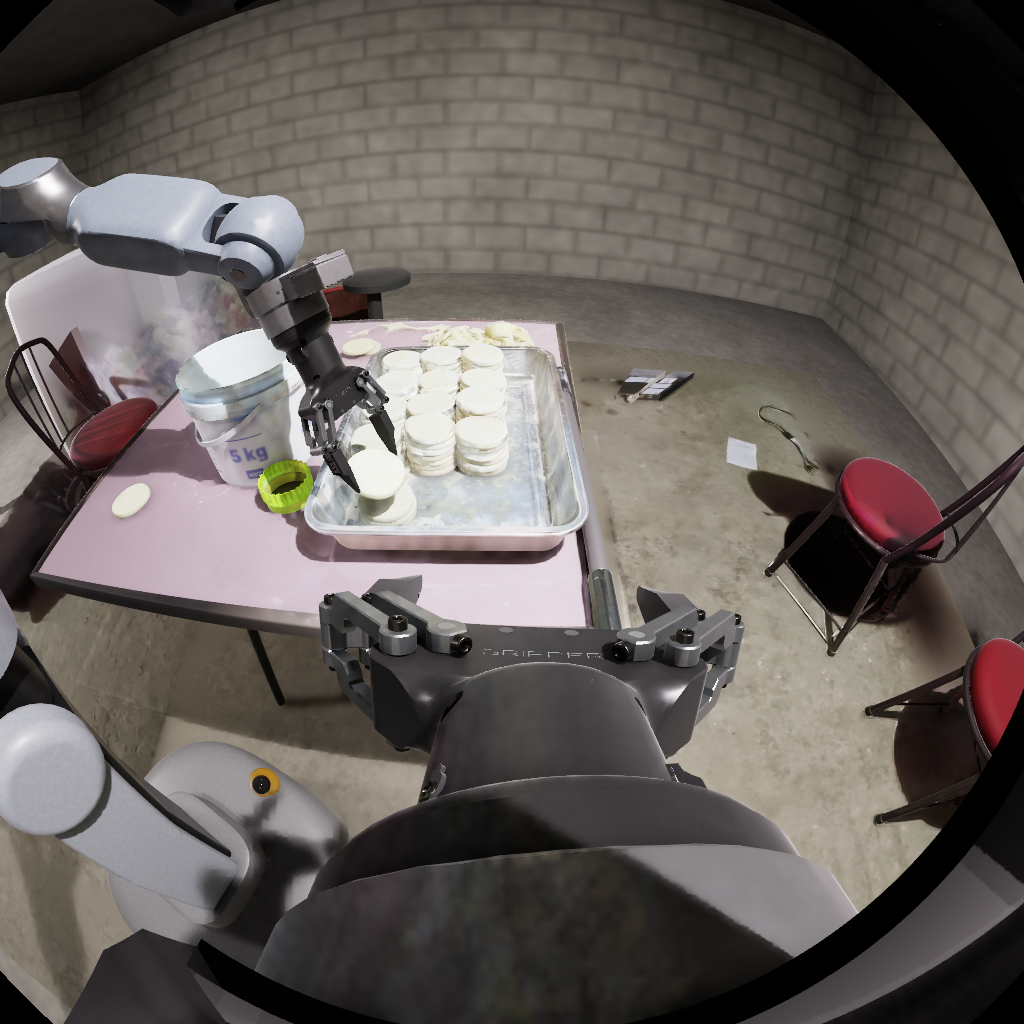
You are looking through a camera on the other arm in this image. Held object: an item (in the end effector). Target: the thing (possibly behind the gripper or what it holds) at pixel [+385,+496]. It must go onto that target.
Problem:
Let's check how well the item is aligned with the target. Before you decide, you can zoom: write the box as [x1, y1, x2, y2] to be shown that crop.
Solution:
[320, 440, 430, 550]
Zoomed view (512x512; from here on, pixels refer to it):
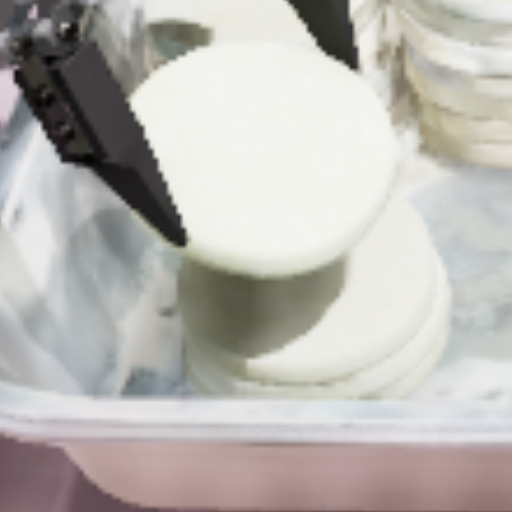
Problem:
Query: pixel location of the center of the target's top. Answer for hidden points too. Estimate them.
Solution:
[304, 262]
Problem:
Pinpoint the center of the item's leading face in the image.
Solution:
[257, 165]
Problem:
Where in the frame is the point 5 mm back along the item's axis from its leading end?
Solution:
[257, 152]
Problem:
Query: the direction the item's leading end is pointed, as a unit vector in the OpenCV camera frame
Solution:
[-0.23, 0.62, 0.75]
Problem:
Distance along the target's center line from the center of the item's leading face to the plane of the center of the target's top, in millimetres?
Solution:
41.1 mm
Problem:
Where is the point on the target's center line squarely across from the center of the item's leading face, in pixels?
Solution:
[282, 144]
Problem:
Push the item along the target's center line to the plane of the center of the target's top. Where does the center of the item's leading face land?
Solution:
[280, 283]
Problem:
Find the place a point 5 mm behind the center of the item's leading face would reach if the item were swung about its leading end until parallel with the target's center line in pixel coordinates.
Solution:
[254, 150]
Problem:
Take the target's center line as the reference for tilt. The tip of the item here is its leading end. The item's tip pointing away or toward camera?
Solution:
away
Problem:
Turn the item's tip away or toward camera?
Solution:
toward
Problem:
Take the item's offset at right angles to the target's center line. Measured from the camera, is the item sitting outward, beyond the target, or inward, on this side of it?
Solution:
Inward
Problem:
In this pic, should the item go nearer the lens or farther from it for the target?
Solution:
Farther
